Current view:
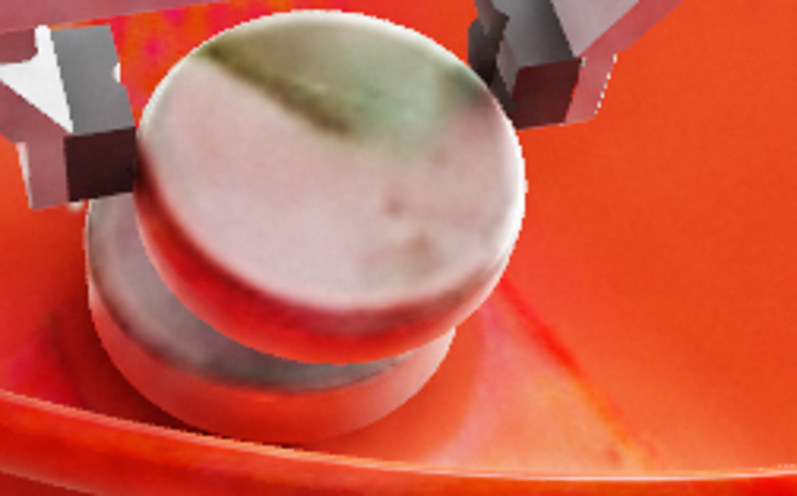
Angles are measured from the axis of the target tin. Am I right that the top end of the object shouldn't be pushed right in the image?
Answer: Yes
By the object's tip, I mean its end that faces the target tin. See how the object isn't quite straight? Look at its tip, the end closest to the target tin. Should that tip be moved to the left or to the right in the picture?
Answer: Right
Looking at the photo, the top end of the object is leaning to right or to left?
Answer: right
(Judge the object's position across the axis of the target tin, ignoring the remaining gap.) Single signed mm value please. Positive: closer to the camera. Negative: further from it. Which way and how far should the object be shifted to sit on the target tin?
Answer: -1.6
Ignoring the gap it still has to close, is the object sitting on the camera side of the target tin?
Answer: Yes
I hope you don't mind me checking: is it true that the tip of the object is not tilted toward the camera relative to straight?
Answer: Yes
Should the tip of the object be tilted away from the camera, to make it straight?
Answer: No
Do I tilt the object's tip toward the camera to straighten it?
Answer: Yes.
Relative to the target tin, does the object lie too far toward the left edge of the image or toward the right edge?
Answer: It lies too far toward the right edge.
